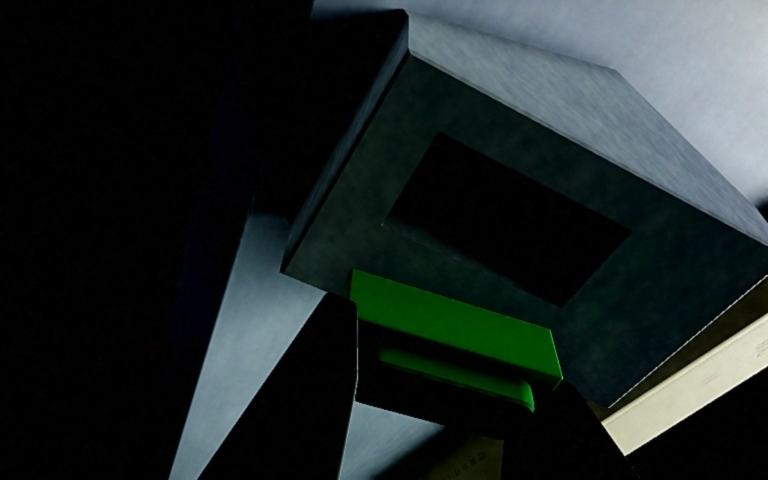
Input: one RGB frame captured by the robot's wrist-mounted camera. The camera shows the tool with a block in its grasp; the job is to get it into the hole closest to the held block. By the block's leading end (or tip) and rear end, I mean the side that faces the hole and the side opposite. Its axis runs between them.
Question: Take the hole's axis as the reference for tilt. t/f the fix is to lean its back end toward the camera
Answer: true

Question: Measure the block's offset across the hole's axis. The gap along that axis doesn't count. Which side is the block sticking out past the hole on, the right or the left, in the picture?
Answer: left

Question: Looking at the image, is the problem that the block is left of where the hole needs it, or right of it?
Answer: It's left of it.

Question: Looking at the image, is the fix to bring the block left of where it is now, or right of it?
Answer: The fix is to bring it right.

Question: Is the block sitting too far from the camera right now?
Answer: Yes

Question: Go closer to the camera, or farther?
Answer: Closer.

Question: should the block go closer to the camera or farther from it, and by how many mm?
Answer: closer to the camera, 5.8 mm

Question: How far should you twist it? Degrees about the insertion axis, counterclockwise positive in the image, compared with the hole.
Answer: -7.6

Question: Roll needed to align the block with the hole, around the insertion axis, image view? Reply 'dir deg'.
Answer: cw 7.6

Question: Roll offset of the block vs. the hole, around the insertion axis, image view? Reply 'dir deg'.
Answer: ccw 7.6

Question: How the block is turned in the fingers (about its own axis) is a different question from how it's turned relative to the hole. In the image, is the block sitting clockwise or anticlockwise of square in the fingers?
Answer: anticlockwise
